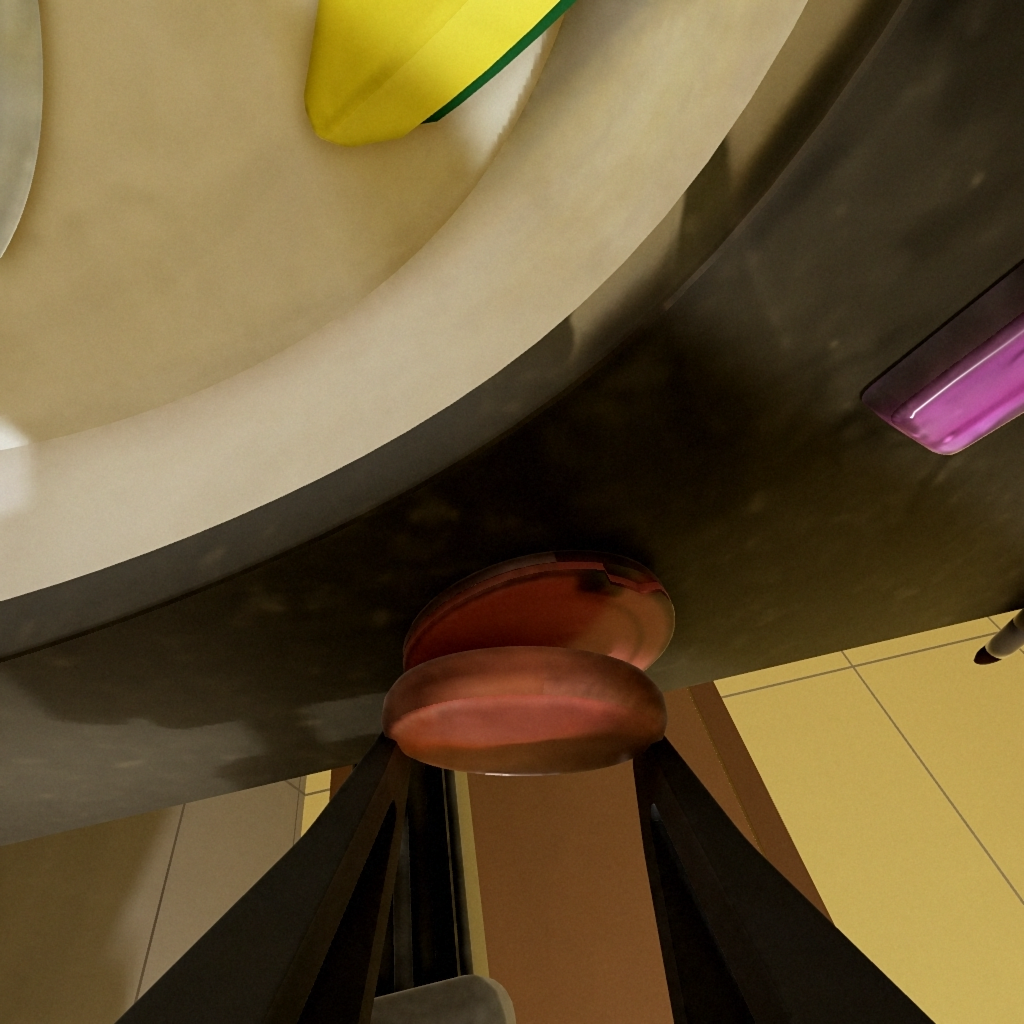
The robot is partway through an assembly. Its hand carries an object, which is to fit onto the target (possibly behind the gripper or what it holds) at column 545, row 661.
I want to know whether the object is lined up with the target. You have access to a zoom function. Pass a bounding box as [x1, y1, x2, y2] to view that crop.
[260, 290, 880, 910]
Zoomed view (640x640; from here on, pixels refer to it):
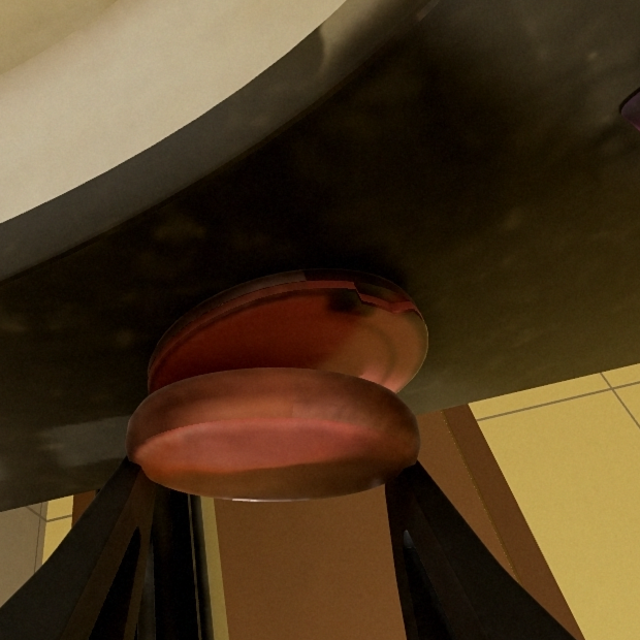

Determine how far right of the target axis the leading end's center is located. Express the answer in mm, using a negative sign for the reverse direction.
-6.5

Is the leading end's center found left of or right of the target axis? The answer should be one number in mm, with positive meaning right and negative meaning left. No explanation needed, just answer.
-6.5

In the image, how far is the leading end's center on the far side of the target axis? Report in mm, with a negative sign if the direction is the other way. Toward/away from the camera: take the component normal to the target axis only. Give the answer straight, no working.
-5.3

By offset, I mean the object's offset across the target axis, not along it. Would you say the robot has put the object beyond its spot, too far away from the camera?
No

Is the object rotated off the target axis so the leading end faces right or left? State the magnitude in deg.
right, 11.7°

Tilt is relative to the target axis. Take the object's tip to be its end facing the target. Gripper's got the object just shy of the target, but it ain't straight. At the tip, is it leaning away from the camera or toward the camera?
Toward

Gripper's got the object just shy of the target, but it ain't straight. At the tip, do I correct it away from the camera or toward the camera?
Away
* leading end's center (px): (271, 415)
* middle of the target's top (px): (294, 383)
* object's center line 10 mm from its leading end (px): (271, 466)
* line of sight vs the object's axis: 70.1°
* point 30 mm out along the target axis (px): (330, 526)
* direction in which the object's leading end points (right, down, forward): [0.01, -0.77, 0.64]
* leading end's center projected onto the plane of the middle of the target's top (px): (263, 378)
